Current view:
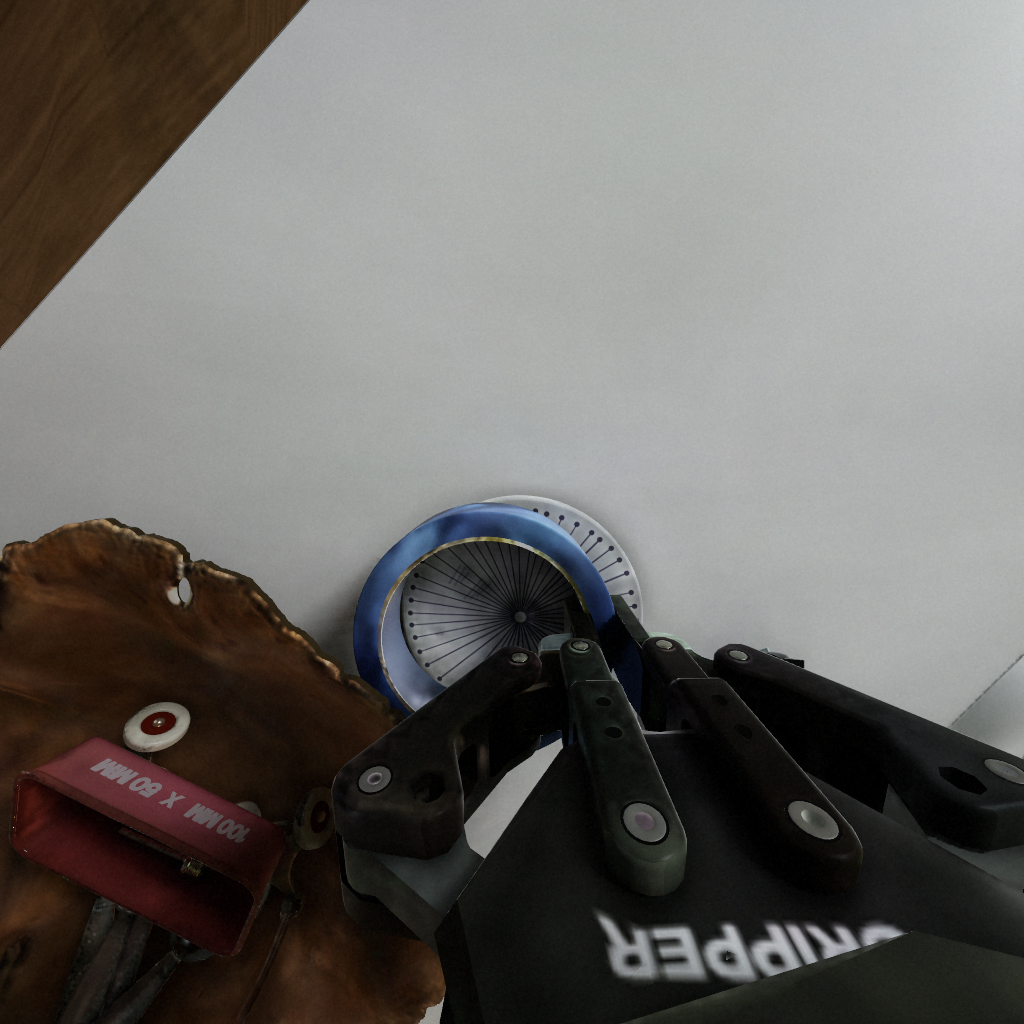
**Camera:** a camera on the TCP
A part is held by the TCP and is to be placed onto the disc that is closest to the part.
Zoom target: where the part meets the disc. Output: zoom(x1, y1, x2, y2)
zoom(140, 280, 650, 790)
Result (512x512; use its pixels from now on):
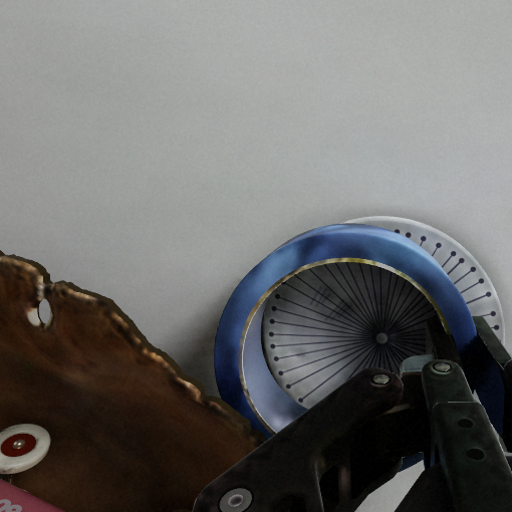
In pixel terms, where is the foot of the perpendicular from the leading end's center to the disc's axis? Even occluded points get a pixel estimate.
[380, 343]
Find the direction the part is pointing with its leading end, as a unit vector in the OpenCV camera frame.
[-0.01, -0.15, 0.99]
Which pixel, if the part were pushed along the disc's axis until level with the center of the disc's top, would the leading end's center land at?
[351, 332]
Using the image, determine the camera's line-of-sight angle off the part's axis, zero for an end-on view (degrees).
23°
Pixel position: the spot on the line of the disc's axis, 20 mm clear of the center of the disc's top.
[378, 360]
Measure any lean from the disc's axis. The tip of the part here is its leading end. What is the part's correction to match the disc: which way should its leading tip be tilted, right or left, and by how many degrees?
Right, 4 degrees
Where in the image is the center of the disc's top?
[381, 338]
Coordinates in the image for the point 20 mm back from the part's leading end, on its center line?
[347, 358]
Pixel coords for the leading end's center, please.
[349, 336]
